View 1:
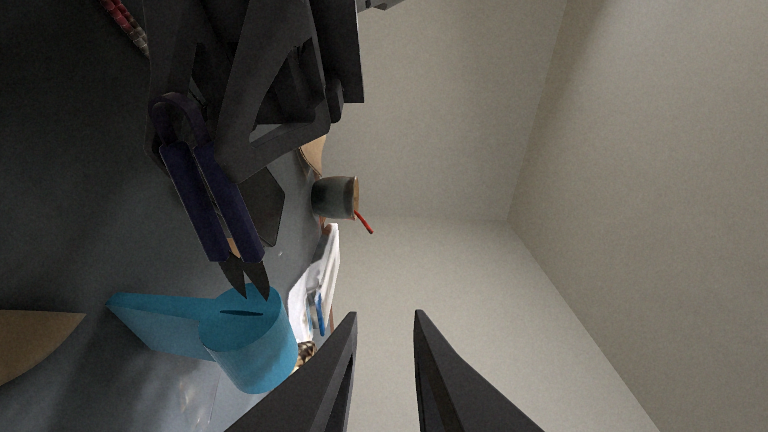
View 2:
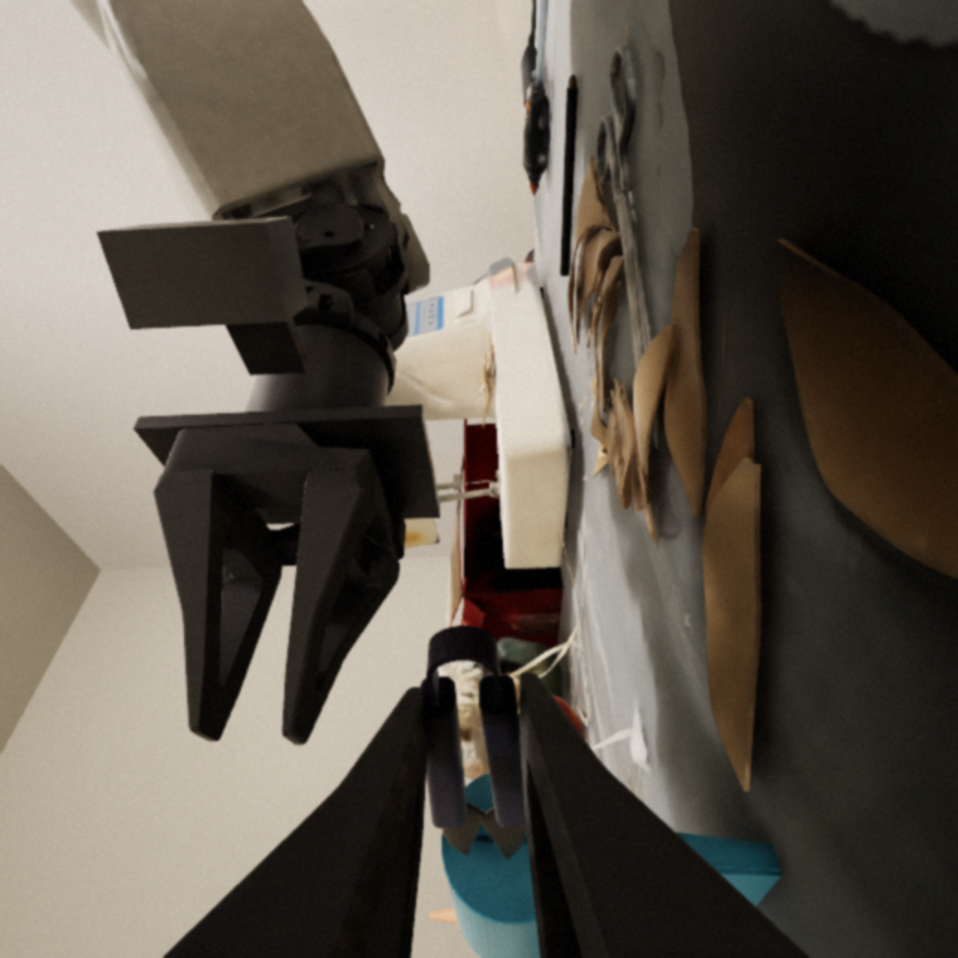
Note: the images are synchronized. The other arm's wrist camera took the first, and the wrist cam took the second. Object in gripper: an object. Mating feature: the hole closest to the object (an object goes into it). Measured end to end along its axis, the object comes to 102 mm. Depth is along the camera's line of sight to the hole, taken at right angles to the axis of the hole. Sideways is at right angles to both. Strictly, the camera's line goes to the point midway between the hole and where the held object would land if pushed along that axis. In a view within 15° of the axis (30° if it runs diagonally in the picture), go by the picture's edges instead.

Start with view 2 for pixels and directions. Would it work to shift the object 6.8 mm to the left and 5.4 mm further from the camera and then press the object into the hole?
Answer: Not yet. That move goes the wrong way. Shift the object 6.8 mm to the right and 5.4 mm further from the camera. Then push it straight in.

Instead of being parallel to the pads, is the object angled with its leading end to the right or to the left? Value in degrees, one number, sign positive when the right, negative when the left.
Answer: 2
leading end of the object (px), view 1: [256, 300]
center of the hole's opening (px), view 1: [241, 313]
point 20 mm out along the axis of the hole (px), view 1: [228, 288]
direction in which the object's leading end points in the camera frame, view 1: [-0.02, 0.80, 0.60]
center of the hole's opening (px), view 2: [509, 839]
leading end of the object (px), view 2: [487, 858]
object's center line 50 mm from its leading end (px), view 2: [477, 780]
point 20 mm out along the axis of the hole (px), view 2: [508, 810]
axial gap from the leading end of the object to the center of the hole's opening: 3.0 mm
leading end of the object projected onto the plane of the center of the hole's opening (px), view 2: [487, 862]
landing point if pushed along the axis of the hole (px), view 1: [258, 303]

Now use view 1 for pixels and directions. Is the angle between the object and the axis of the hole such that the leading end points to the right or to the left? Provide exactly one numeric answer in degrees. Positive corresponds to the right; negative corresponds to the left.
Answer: 0
